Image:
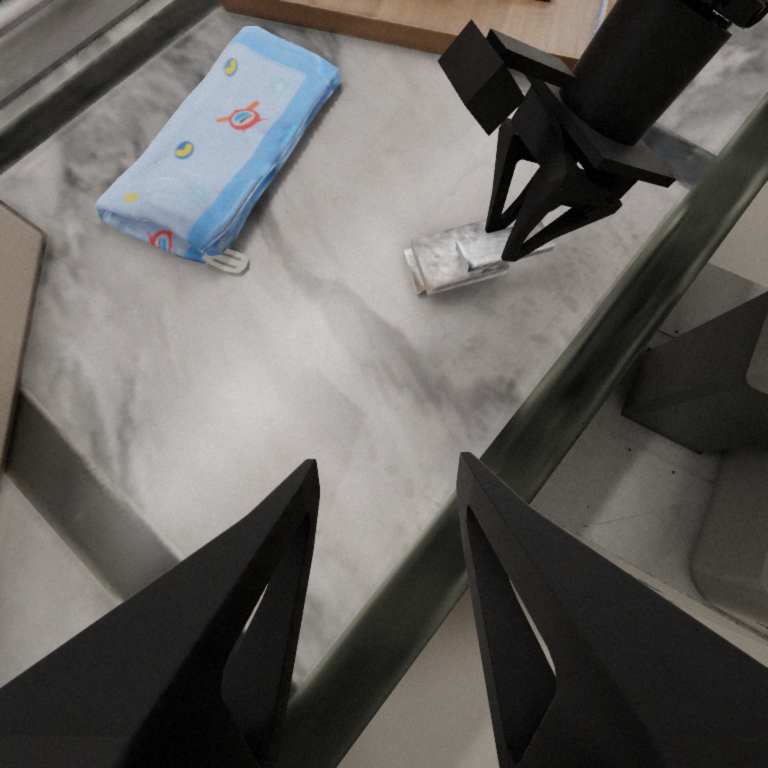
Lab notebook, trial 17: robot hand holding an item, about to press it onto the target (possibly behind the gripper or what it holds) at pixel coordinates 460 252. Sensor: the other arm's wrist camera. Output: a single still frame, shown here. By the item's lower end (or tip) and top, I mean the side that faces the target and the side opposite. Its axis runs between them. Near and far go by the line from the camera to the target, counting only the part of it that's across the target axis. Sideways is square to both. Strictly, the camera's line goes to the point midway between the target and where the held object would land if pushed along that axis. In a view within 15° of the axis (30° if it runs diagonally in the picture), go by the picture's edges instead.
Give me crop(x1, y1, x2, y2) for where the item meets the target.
crop(320, 130, 620, 430)
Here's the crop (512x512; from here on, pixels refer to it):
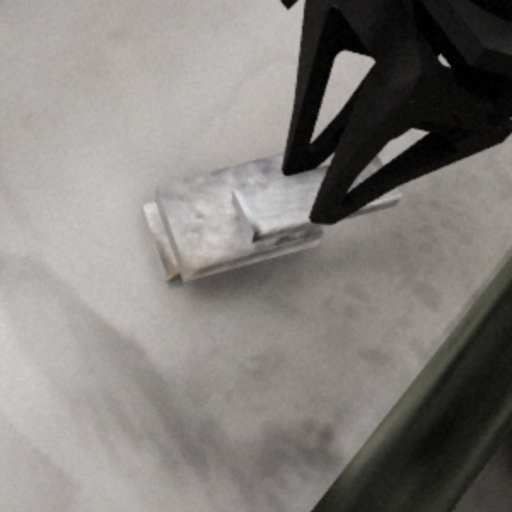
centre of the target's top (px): (239, 209)
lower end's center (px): (312, 204)
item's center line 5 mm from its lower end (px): (315, 196)
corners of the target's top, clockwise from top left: (155, 185), (290, 150), (325, 233), (185, 271)
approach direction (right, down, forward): [0.02, 0.25, 0.97]
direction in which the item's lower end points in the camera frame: [0.07, 0.42, 0.91]
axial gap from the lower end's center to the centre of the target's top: 10.7 mm
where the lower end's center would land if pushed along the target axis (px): (306, 216)
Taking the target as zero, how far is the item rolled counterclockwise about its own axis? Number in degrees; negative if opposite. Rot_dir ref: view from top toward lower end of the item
0
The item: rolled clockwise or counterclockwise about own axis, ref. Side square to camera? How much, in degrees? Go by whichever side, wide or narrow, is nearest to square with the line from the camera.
counterclockwise, 35°
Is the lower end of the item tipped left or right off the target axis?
right
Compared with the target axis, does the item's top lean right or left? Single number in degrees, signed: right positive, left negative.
-6
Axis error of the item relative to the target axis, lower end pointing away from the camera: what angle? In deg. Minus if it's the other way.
-8
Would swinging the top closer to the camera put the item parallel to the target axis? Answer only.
yes
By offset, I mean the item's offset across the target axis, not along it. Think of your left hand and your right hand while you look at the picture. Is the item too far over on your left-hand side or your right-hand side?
It's too far over on the right-hand side.
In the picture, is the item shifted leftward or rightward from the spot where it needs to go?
It's shifted rightward.
